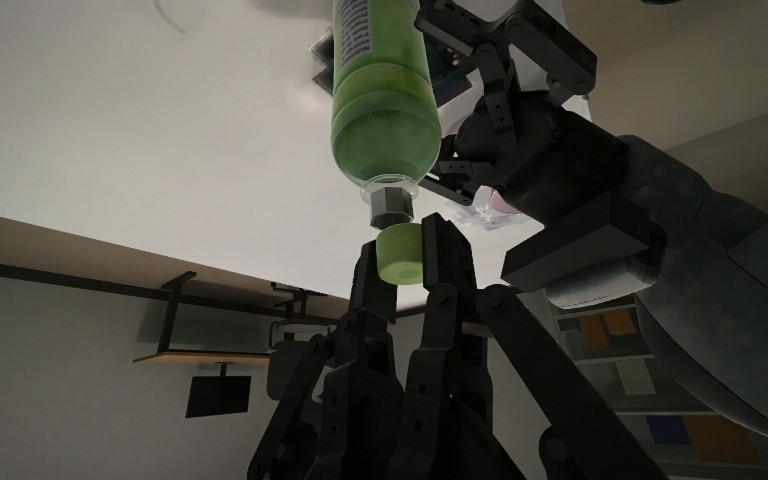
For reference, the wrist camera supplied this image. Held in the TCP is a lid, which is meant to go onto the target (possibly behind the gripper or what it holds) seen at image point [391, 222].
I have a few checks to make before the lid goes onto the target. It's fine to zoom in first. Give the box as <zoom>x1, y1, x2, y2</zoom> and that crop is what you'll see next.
<zoom>340, 160, 510, 330</zoom>
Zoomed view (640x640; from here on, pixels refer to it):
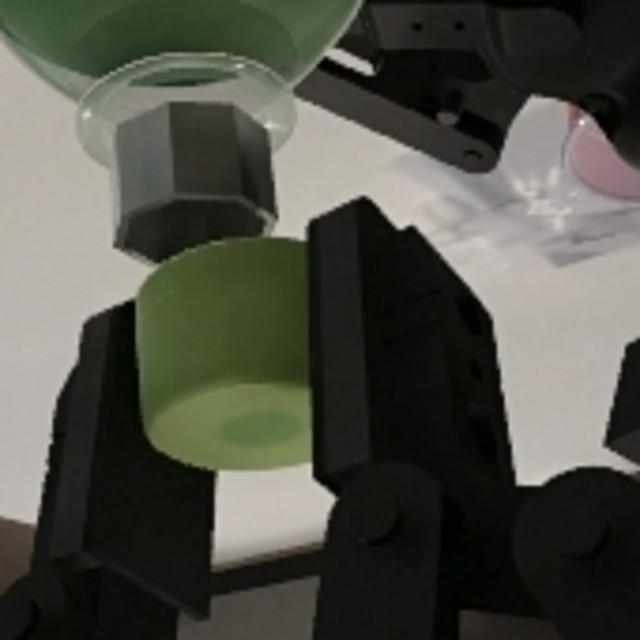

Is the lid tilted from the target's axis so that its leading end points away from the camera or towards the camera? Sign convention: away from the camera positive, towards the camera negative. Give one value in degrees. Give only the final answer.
5

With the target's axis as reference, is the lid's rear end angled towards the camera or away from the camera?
Towards

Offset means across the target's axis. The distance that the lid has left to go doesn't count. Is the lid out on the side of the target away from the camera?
No

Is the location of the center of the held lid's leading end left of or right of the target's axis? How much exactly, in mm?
7 mm right

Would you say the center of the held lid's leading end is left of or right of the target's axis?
Right

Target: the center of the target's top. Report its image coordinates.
[194, 233]

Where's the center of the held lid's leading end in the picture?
[250, 299]

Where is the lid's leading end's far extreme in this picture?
[252, 352]

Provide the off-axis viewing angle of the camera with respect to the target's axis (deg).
62

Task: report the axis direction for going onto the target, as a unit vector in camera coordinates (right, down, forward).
[-0.05, -0.91, 0.42]

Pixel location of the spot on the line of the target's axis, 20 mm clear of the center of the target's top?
[204, 365]

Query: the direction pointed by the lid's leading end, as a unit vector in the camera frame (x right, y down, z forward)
[-0.04, -0.86, 0.50]

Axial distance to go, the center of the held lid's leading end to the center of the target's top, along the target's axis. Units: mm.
16 mm

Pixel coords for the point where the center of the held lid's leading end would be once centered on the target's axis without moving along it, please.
[202, 340]

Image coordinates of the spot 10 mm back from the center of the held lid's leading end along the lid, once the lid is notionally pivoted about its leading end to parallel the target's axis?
[256, 372]

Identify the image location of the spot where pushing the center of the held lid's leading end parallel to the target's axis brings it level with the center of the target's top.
[239, 187]
